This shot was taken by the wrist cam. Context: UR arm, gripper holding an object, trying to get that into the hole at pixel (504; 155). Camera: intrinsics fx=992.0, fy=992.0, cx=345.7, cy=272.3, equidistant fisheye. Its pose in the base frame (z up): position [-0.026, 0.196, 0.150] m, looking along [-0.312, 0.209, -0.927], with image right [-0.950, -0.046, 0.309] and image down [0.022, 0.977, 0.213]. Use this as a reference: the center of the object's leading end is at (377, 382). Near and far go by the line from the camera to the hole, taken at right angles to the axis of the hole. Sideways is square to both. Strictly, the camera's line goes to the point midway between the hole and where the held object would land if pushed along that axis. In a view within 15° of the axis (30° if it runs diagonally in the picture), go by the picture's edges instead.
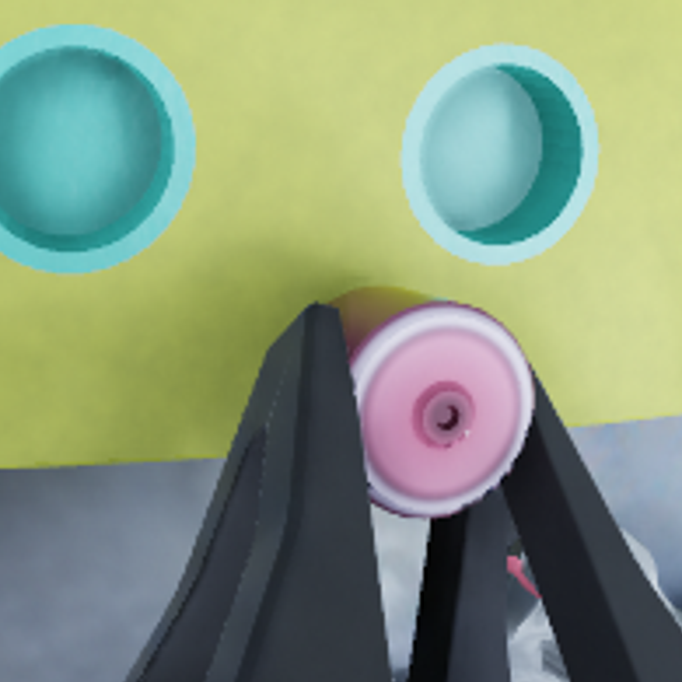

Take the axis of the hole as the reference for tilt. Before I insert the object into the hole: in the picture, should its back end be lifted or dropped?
Dropped
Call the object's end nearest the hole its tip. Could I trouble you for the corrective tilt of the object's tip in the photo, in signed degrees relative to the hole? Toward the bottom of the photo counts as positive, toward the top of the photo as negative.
-7°
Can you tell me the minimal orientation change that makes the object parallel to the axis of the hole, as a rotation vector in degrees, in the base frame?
[-7, 2, 0]
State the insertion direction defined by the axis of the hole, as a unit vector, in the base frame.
[0.00, 0.00, -1.00]
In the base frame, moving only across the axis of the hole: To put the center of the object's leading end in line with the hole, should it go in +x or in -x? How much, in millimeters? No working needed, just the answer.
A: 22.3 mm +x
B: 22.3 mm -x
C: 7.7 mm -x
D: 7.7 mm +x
B
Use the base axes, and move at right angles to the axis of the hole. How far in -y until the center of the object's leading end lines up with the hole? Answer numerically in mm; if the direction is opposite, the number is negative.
28.8
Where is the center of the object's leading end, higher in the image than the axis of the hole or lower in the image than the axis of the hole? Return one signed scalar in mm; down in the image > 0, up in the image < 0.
35.6
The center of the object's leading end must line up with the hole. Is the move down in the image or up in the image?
Up
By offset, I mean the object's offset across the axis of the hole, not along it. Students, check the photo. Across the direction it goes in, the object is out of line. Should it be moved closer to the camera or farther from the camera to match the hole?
Farther
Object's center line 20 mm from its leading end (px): (443, 415)
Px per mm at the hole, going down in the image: 6.9
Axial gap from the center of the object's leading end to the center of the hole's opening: 11.9 mm
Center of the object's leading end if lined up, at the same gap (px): (545, 165)
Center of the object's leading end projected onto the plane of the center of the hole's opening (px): (348, 356)
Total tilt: 8 deg
